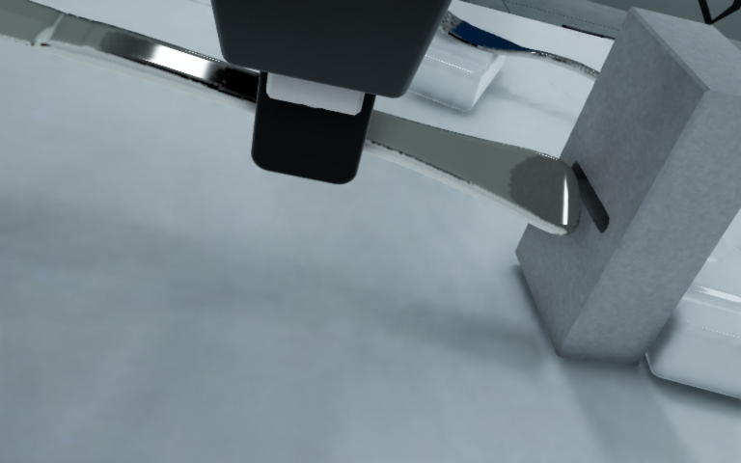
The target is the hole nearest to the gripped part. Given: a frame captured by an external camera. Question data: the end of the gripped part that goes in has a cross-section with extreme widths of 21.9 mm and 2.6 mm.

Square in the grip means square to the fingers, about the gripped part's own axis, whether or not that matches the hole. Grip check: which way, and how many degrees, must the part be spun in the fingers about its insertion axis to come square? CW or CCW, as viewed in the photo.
CCW 5°
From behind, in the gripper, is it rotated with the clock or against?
with
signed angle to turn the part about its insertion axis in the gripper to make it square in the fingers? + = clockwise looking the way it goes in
-5°
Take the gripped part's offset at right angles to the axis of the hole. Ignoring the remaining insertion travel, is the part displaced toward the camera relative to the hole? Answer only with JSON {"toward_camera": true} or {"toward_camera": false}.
{"toward_camera": true}
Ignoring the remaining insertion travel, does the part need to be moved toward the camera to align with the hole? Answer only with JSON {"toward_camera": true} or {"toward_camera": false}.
{"toward_camera": false}
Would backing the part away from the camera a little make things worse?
No
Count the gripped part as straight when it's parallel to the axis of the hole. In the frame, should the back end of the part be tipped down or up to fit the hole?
down
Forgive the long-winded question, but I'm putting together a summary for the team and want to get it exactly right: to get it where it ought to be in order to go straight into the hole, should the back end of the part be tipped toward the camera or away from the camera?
Toward
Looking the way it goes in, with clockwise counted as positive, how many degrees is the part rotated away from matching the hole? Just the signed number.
+17
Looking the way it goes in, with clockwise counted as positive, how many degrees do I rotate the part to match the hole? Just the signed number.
-17
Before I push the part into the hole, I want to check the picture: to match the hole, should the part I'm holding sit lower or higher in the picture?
higher
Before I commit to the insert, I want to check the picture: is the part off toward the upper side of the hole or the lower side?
It's off toward the lower side in the picture.
